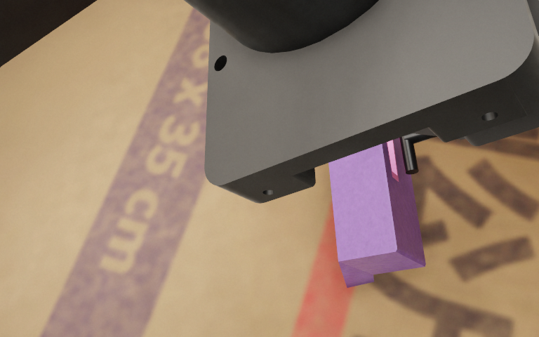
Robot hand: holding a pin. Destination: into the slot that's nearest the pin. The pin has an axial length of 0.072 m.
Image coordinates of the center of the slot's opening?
(389, 137)

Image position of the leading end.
(399, 139)

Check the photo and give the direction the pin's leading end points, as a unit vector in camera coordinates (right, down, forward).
[-0.86, 0.25, 0.45]

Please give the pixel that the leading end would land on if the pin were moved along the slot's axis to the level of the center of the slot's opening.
(391, 141)

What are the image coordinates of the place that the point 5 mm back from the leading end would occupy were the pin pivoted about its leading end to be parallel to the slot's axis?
(412, 135)

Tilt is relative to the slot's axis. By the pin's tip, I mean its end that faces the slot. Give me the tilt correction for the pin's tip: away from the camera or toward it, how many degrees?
Away from the camera, 2°

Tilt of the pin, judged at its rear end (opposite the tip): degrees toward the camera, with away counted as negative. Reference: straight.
-2°
